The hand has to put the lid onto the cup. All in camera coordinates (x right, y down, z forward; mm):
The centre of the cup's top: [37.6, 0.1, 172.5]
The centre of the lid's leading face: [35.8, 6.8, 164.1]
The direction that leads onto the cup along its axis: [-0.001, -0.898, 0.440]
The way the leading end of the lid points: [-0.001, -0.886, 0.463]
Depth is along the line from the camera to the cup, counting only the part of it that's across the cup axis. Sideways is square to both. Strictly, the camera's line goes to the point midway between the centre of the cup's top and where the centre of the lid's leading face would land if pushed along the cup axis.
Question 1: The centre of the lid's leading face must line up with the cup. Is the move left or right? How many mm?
right, 1 mm

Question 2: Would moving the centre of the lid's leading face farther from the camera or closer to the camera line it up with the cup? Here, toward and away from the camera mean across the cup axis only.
farther

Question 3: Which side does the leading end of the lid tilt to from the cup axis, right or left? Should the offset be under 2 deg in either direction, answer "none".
none

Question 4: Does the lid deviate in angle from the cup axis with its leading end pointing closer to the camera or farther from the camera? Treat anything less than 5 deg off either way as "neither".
neither
